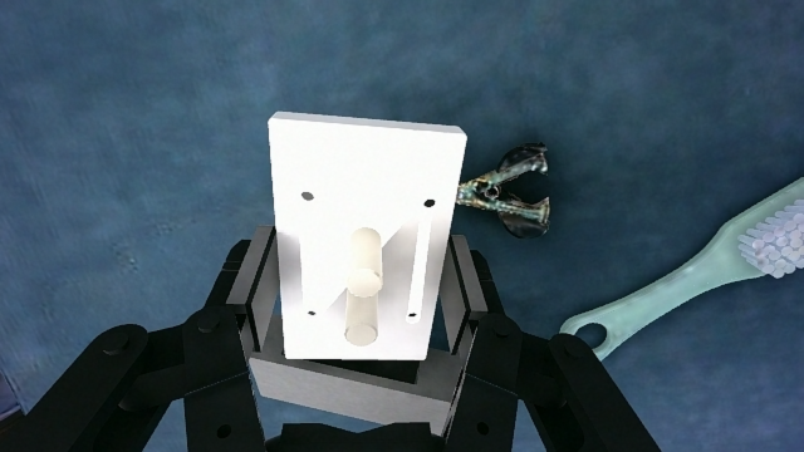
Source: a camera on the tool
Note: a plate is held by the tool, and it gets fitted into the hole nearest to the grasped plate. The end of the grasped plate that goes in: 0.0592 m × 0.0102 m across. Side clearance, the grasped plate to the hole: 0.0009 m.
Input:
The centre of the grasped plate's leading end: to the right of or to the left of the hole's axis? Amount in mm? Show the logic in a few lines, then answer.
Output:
Leading end at (357, 350), hole at (351, 357)
Gap along the axis ≈ 5.6 mm
Pushed straight in, it lands at (357, 357)
Its miss has a component of 5.5 px to the right
Scale that way ≈ 2.27 px/mm
Offset = 5.5 / 2.27 = 2.4 mm
=> 2.4 mm right
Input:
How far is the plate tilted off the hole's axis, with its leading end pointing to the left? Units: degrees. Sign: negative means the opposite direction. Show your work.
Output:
Leading end at (357, 350)
50 mm back along its center line: (363, 254)
If it were straight, that would be at (359, 275)
The difference has a component of 3.1 px to the right
At about 2.81 px/mm, that's 3.1 / 2.81 = 1.1 mm
Its rear end leans asin(1.1 / 50) = 1° that way, so its leading end points to the left
=> 1
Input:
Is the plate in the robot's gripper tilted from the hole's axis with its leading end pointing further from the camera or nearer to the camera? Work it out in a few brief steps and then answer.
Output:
If it were straight, the plate would be seen about 29° from end-on
It's seen about 42° from end-on
Its rear end leans 42 - 29 = 13° further from the camera, so its leading end points nearer to the camera
=> nearer
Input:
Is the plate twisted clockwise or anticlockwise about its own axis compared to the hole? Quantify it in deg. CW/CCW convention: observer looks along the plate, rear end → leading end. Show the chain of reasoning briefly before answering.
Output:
Across its leading end, its midline runs from (287, 349) to (424, 351)
Matched to the hole, that would run from (292, 337) to (424, 363)
So it's rolled about 13° anticlockwise
=> 13 degrees anticlockwise
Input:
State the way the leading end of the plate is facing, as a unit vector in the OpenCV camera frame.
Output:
[-0.10, 0.87, 0.48]
